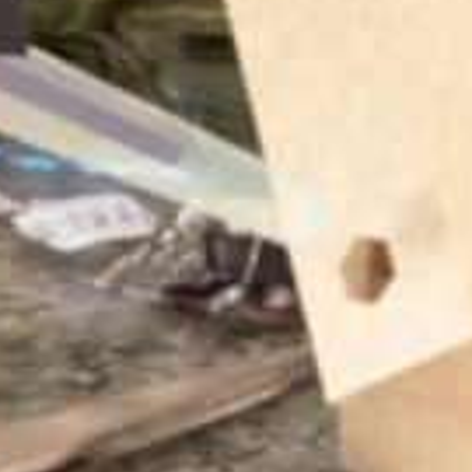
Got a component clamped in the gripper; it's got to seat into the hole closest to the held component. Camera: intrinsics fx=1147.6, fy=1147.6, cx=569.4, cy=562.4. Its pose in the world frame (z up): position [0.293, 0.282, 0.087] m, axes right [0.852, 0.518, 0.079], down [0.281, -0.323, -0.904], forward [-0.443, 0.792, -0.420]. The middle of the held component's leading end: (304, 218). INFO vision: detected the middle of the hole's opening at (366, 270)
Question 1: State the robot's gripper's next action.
Tilt the component's rear end 5° down in the image, pivoting on its leading end. Shift the component 3.8 mm down in the image. Then push it straight in.
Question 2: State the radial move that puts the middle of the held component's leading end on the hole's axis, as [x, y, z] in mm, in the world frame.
[0.2, -1.1, -3.6]
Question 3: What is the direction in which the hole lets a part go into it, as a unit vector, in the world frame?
[0.00, 0.96, -0.29]
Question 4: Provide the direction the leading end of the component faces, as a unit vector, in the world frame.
[0.00, 0.93, -0.36]
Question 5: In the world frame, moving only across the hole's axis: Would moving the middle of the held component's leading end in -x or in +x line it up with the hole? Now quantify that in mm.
+x, 0.2 mm
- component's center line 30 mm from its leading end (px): (92, 124)
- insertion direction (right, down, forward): [0.47, -0.05, 0.88]
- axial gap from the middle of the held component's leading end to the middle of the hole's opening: 12.4 mm
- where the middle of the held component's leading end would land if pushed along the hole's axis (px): (371, 239)
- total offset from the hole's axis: 3.8 mm
